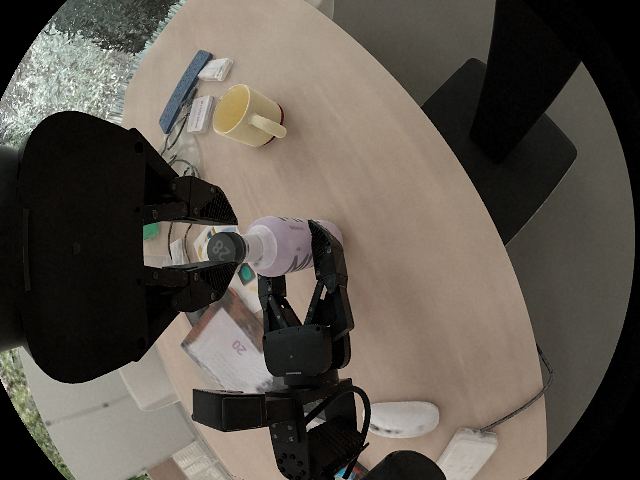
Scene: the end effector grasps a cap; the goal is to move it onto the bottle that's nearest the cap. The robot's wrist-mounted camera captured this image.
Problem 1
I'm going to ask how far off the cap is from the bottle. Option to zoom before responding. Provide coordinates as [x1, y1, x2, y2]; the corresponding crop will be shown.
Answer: [210, 200, 310, 300]
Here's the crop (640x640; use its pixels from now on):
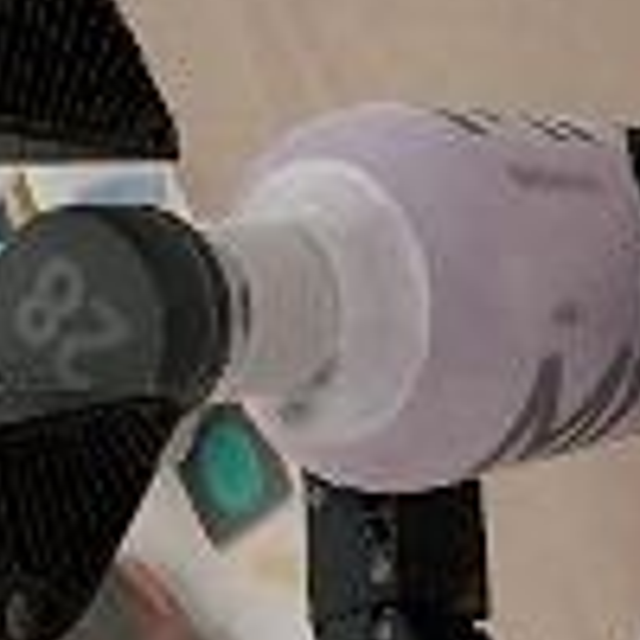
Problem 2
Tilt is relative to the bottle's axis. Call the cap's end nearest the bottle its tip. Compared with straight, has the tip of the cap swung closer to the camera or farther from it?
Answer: farther
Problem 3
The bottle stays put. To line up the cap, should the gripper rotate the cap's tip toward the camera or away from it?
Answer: Rotate the tip 16° toward the camera.
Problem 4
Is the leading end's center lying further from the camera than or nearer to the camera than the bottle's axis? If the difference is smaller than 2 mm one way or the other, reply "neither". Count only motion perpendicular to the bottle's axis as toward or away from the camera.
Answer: neither
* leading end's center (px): (137, 318)
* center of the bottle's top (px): (198, 313)
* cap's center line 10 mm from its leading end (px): (96, 321)
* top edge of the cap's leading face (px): (128, 203)
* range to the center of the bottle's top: 21.8 cm
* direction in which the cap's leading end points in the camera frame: [0.18, 0.00, 0.98]
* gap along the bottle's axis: 1.10 cm
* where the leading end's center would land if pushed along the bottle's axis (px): (195, 313)
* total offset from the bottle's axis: 0.06 cm
